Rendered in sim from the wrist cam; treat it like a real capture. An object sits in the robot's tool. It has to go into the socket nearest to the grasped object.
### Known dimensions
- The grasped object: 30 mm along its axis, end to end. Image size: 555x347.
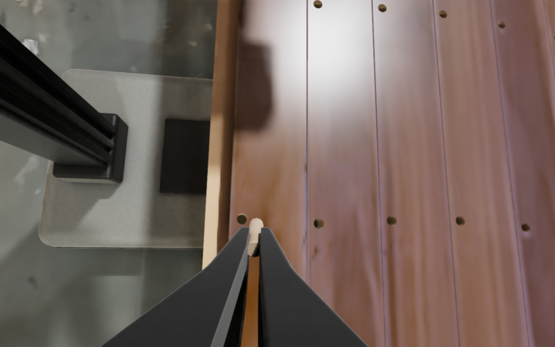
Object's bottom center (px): [256, 224]
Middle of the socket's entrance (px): [242, 218]
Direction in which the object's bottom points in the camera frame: [-0.04, -0.11, 0.99]
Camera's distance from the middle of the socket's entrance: 16.5 cm
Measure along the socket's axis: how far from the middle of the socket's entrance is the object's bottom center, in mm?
Hard to tell when looking along the axis: probably 21 to 38 mm. A look from the side would settle it.
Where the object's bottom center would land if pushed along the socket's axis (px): [251, 225]
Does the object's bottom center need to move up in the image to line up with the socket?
Yes
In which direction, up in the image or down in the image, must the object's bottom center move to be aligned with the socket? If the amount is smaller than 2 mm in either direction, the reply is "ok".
Up
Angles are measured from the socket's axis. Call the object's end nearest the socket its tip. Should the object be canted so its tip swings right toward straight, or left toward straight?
Left
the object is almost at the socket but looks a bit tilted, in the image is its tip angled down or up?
its tip is angled up.
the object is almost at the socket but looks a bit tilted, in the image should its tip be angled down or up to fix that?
its tip should be angled down.
